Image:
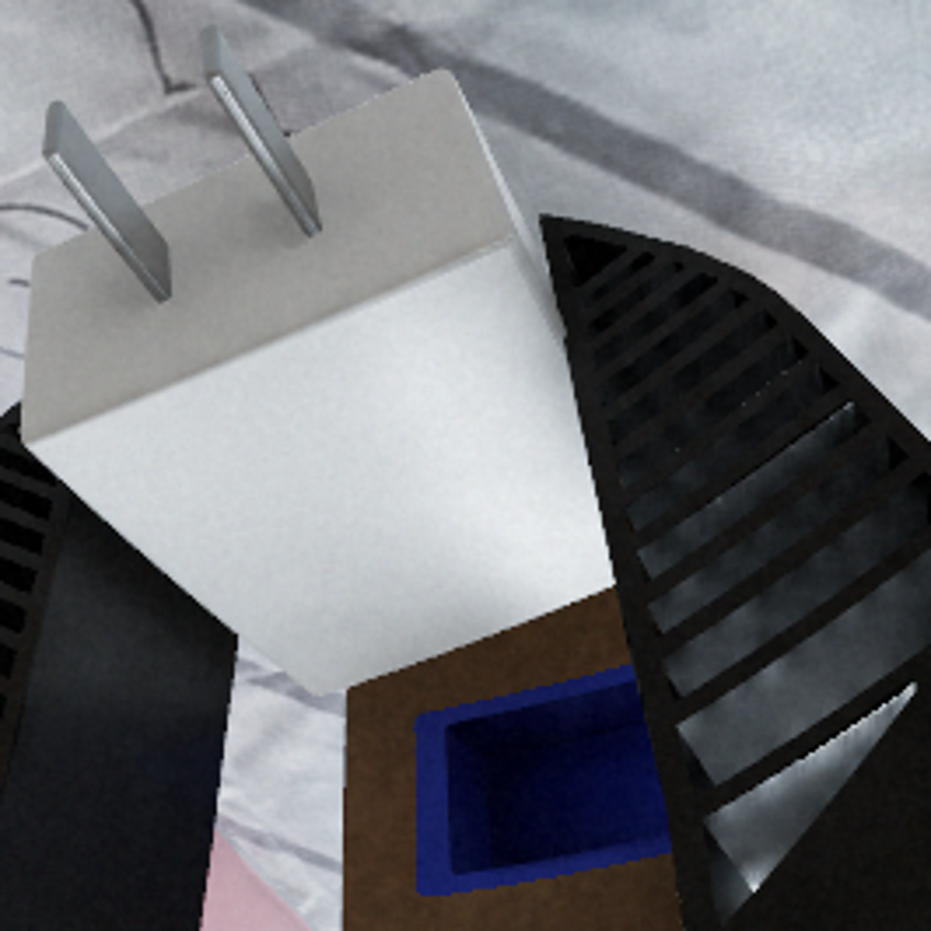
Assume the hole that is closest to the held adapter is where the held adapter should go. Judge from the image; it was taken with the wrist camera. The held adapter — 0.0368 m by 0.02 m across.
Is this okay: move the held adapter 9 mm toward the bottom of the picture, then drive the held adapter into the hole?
No. Tilt the held adapter's tail end 3 deg left and 4 deg toward the top of the picture, pivoting on its leading end. Turn it 10 deg clockwise, as seen from its tail end. Then make that move, and slide it straight in.

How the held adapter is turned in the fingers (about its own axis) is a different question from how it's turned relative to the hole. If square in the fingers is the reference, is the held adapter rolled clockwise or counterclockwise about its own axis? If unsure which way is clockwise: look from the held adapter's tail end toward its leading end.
counterclockwise

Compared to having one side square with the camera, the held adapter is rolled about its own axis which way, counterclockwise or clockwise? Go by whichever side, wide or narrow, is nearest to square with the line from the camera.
clockwise

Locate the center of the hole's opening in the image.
(596, 767)

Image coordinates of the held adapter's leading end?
(469, 553)

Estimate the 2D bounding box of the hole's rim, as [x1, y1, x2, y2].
[445, 650, 769, 876]

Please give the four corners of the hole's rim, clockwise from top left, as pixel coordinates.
(445, 724), (738, 650), (769, 808), (450, 876)

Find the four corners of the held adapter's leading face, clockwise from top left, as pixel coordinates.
(287, 538), (612, 404), (679, 562), (315, 702)

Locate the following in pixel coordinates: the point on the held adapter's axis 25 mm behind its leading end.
(364, 417)

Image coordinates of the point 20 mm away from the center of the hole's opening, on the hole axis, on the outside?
(537, 706)

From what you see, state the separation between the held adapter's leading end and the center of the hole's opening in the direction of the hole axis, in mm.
39

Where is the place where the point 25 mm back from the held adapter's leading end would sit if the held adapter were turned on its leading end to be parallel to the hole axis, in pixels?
(351, 404)
